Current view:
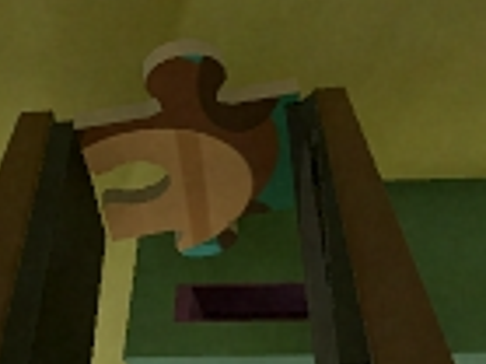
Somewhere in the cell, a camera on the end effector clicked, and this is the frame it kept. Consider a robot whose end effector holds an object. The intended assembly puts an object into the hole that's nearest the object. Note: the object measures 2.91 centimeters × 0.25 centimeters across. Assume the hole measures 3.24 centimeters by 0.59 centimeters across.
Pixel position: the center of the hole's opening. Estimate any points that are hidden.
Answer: (277, 301)
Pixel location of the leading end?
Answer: (208, 248)
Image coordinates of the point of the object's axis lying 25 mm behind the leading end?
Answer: (197, 165)
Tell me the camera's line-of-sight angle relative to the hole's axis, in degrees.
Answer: 18
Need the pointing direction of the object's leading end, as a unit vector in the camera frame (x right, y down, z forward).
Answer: [0.01, 0.72, 0.69]
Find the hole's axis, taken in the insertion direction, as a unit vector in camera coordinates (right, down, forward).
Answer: [0.06, 0.66, 0.75]
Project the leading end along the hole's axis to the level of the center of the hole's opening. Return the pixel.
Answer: (218, 284)
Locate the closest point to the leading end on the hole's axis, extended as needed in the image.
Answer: (273, 266)
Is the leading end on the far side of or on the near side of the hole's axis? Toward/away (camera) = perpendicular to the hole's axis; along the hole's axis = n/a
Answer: Far side
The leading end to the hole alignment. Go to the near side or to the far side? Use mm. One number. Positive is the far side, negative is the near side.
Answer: -5.7
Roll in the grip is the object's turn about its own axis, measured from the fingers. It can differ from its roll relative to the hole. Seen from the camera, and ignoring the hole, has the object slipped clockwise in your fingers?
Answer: No
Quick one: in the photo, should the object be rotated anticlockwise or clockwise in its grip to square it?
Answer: It should be rotated clockwise in its grip.
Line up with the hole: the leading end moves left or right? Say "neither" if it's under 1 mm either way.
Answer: Right
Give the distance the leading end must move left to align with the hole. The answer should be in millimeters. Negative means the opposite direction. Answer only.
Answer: -10.1
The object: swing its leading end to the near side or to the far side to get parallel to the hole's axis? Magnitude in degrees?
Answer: 4° to the far side
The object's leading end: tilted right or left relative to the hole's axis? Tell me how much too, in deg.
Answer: 4° left
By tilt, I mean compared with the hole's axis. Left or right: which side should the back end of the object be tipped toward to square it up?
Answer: Left
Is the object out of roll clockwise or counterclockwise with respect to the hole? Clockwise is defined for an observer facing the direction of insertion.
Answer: Counterclockwise
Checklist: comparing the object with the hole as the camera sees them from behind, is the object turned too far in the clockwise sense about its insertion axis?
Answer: No
